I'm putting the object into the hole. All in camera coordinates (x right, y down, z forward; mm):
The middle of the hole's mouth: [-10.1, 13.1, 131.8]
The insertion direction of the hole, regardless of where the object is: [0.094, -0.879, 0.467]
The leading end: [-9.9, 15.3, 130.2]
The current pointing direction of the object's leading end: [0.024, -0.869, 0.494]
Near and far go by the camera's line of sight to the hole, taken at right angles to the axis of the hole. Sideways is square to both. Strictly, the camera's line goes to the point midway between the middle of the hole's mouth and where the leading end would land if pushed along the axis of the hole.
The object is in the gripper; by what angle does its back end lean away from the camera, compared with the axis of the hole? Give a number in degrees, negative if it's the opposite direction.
-2

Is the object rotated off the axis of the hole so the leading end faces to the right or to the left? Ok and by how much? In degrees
Left, 4°

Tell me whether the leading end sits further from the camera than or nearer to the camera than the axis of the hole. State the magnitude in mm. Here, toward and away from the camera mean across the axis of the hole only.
0 mm

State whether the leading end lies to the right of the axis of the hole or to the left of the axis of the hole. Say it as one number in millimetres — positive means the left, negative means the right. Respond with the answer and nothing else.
0
